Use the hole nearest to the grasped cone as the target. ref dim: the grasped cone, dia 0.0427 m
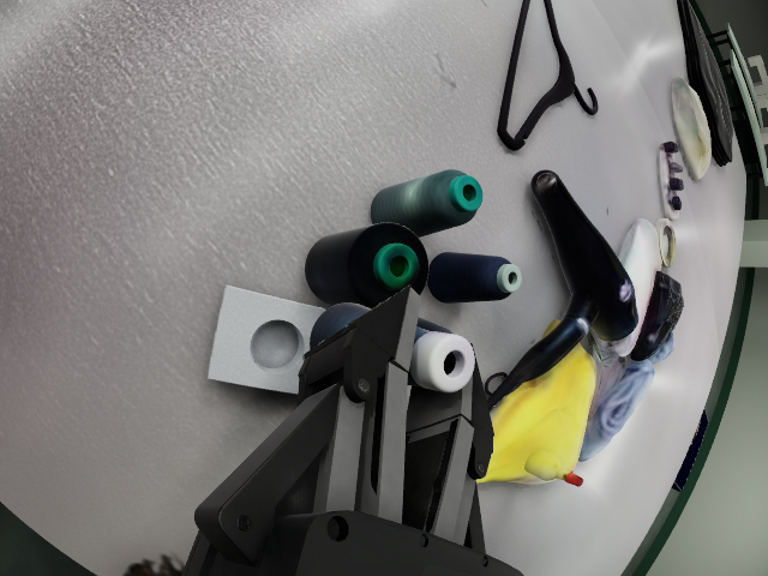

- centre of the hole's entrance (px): [277, 347]
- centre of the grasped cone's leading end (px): [346, 342]
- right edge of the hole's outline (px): [304, 345]
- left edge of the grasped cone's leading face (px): [308, 345]
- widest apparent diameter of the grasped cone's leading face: 78 px
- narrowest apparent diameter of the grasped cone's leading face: 71 px
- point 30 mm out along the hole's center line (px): [284, 355]
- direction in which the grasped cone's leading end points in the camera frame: [-0.48, 0.04, 0.87]
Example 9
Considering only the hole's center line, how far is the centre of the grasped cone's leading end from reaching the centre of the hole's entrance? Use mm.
Unclear from nearly end-on: probably 82 to 113 mm. A look from the side would help.
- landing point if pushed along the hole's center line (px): [301, 320]
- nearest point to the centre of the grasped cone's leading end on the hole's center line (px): [311, 382]
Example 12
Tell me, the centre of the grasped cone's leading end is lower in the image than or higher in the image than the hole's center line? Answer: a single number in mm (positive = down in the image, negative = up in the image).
-20.2
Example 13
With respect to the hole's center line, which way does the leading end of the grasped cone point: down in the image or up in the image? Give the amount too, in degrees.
4° down
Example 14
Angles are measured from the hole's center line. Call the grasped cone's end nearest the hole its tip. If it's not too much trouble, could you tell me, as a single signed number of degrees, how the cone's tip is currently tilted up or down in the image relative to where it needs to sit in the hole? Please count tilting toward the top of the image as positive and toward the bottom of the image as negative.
-4°
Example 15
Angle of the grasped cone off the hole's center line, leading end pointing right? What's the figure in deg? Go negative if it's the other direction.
-3
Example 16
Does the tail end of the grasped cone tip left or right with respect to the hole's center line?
right
